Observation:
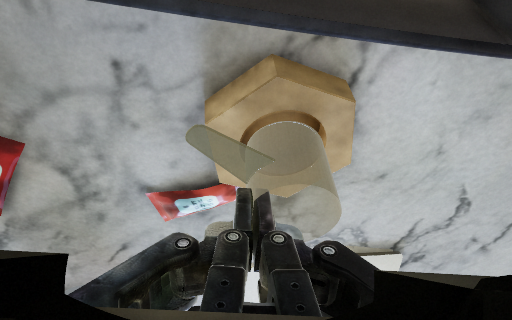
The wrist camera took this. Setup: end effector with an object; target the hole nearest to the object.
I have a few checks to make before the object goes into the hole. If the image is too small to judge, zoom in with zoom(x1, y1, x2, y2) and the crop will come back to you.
zoom(190, 70, 370, 250)
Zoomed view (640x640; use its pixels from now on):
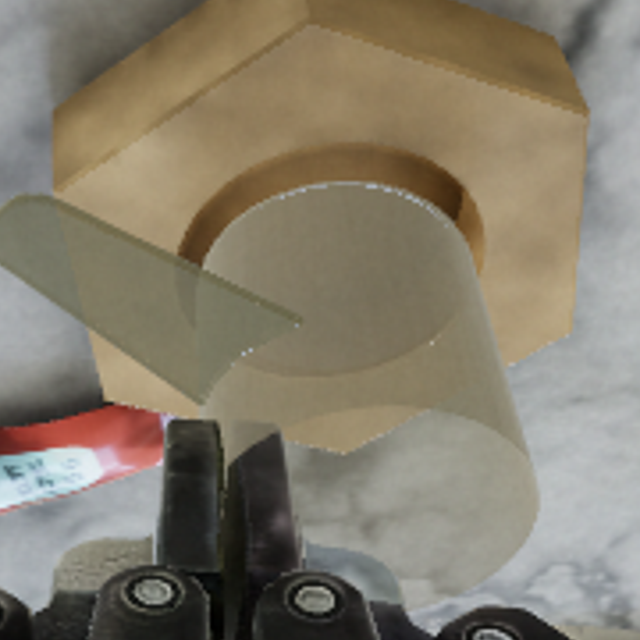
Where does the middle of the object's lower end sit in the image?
(334, 282)
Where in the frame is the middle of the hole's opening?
(330, 268)
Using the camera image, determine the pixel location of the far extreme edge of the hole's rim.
(353, 373)
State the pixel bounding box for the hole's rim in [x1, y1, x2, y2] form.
[175, 143, 485, 376]
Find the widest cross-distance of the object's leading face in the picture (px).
274 px
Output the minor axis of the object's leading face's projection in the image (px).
199 px
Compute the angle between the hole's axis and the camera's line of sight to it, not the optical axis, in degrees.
43°
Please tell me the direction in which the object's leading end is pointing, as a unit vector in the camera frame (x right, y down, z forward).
[-0.05, -0.69, 0.72]
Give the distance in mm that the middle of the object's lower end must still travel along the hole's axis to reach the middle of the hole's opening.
3.4 mm
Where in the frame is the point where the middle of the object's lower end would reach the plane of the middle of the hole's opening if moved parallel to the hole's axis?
(331, 268)
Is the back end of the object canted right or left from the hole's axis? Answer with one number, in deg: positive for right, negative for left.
-3
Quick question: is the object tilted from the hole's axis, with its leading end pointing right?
Yes
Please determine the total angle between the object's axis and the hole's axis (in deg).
3°
